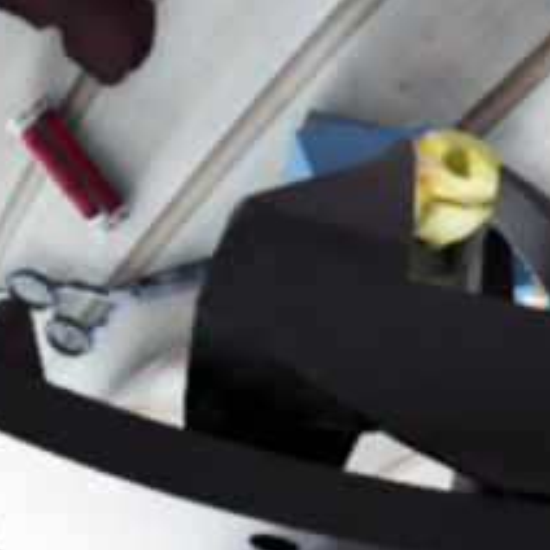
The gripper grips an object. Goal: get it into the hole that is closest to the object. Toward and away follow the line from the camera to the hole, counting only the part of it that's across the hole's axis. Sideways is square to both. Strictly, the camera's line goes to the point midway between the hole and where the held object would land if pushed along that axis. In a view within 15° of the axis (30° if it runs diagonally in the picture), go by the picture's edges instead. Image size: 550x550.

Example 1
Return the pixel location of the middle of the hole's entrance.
(418, 232)

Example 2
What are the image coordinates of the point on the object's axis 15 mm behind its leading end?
(447, 186)

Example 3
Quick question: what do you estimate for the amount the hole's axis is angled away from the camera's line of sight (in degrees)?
45

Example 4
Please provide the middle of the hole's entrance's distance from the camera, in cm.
15.2 cm

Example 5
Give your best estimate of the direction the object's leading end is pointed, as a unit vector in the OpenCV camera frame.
[-0.29, 0.66, 0.70]

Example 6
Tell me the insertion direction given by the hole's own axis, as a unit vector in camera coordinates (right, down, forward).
[-0.30, 0.70, 0.65]

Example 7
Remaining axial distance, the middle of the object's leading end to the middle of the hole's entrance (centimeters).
0.27 cm

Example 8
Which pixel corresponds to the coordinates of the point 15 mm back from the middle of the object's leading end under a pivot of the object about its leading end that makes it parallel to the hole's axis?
(448, 184)

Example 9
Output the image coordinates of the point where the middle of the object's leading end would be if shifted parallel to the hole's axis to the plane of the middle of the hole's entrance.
(420, 234)
